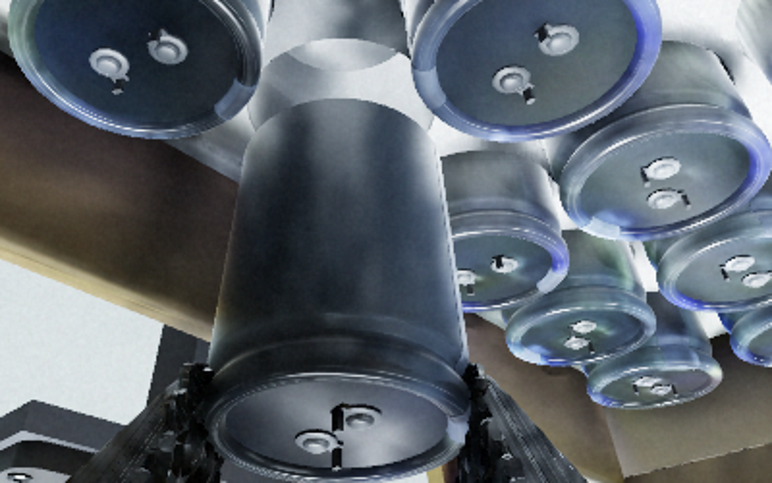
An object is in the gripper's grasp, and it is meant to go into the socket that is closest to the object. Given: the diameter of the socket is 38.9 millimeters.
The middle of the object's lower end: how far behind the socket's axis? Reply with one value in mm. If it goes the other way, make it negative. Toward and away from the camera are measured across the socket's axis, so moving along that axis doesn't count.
0.4
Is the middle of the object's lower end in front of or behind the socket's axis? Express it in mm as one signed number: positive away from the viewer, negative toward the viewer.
0.4
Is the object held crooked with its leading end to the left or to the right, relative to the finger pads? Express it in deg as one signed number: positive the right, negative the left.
-1
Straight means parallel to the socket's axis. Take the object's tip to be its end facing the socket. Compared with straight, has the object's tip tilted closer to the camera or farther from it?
Farther from the camera.
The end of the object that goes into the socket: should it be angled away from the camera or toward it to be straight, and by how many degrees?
Toward the camera, 4°
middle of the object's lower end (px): (341, 167)
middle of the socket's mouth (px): (341, 111)
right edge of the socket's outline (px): (434, 112)
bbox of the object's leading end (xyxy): [244, 93, 439, 227]
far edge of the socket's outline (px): (341, 170)
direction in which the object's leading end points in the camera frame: [0.01, -0.65, 0.76]
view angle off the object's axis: 47°
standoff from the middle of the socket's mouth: 14.9 mm
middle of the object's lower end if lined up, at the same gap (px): (341, 166)
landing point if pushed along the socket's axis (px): (342, 112)
